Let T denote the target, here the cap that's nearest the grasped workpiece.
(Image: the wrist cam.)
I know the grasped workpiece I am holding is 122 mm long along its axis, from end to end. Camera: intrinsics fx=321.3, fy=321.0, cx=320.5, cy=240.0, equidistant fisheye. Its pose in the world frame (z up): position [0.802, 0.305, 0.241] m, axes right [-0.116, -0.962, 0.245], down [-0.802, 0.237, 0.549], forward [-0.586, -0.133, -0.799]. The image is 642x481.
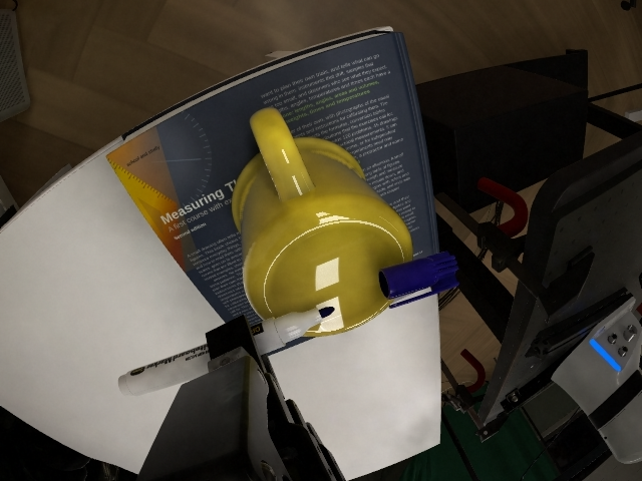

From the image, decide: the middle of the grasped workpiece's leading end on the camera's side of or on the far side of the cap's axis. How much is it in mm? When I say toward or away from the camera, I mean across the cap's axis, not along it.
3 mm to the far side

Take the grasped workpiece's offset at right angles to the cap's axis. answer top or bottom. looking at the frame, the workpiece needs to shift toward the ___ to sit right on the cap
top

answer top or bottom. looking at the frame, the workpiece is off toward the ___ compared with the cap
bottom

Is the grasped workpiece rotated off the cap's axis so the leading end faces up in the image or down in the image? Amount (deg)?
9 degrees up

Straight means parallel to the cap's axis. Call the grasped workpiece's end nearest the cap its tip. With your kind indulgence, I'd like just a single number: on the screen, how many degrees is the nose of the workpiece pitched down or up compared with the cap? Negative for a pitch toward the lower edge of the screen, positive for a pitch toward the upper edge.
+9°

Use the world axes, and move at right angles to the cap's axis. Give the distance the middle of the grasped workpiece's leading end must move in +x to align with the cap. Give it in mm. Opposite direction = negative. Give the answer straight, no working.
+6

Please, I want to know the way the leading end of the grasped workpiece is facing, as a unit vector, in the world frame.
[0.14, -0.99, -0.06]

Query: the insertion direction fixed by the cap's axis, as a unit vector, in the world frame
[0.00, -1.00, 0.02]
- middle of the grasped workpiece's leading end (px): [334, 308]
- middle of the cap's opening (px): [383, 284]
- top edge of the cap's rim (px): [380, 271]
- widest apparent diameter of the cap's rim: 27 px
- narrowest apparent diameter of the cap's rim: 7 px
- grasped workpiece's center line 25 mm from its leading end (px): [286, 328]
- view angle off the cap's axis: 74 degrees
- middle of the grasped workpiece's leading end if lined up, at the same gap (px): [332, 297]
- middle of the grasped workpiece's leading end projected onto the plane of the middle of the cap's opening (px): [384, 294]
